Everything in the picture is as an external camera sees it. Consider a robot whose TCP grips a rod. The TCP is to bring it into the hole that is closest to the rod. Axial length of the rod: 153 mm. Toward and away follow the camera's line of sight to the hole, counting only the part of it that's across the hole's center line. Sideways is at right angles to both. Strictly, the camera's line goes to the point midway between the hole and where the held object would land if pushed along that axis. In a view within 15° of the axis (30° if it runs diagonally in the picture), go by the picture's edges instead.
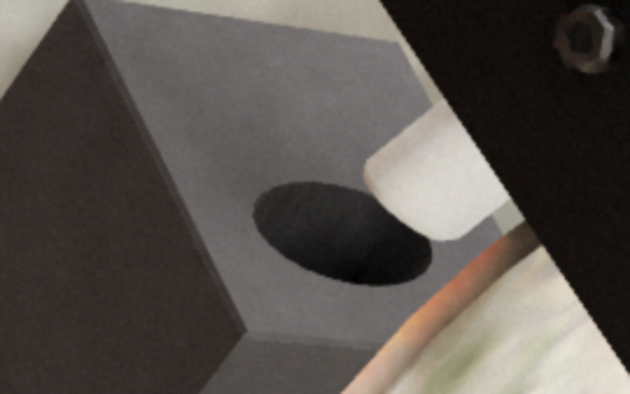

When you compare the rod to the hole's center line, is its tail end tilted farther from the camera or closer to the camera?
farther
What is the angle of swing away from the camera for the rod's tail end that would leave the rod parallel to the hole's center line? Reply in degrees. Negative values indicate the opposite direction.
-15
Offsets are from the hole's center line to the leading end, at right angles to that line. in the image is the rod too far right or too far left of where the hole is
too far right
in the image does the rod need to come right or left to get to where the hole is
left
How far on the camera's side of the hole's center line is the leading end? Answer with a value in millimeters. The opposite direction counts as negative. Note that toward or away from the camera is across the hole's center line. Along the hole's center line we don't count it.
+2.1
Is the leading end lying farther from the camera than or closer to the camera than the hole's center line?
closer
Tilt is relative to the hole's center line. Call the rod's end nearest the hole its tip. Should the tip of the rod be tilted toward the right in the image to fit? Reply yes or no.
yes
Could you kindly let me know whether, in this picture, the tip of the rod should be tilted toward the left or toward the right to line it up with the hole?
The tip should be tilted toward the right.
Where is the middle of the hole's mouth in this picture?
(343, 233)
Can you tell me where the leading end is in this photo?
(406, 205)
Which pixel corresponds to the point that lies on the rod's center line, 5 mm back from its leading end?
(456, 165)
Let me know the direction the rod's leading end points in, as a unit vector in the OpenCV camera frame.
[-0.75, 0.58, 0.33]
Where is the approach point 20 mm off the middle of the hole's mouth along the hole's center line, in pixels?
(484, 49)
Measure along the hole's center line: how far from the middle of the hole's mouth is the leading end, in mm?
6.6 mm
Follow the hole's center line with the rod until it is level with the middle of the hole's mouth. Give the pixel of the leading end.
(360, 265)
